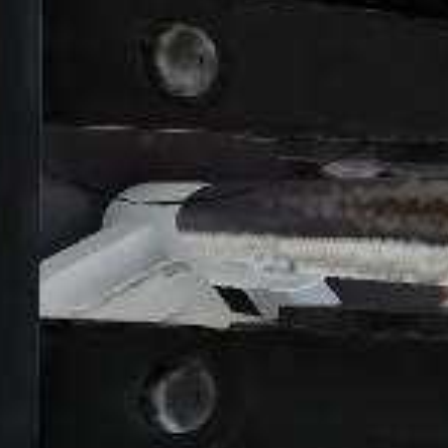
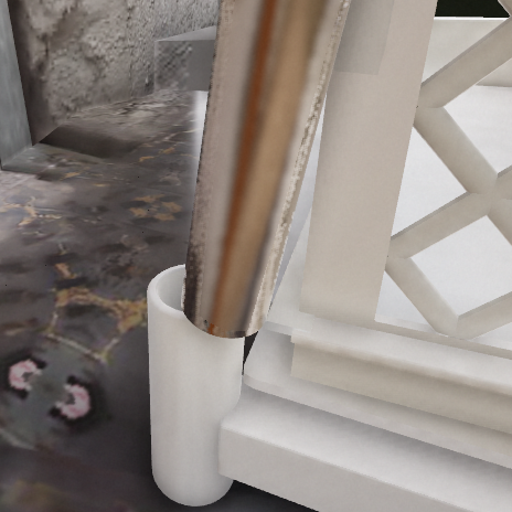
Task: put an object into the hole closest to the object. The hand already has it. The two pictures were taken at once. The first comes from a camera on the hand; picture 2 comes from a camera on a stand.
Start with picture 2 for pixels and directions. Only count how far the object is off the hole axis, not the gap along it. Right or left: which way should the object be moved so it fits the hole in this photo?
left

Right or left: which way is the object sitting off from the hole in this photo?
right
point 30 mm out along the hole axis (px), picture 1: (368, 242)
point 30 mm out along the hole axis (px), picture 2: (200, 146)
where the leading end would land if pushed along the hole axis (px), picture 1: (220, 224)
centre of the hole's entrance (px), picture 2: (197, 288)
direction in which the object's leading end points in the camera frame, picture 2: [-0.07, 0.84, 0.54]
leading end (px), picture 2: (223, 305)
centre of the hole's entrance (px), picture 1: (286, 238)

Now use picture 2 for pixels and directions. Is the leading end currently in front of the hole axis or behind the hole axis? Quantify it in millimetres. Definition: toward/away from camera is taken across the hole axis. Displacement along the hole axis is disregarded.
in front, 9.9 mm
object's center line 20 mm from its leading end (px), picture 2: (241, 214)

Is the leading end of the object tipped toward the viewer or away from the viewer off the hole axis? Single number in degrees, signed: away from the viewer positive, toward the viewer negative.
8

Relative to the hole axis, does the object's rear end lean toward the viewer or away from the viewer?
toward
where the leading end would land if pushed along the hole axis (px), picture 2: (222, 319)
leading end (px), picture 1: (228, 225)
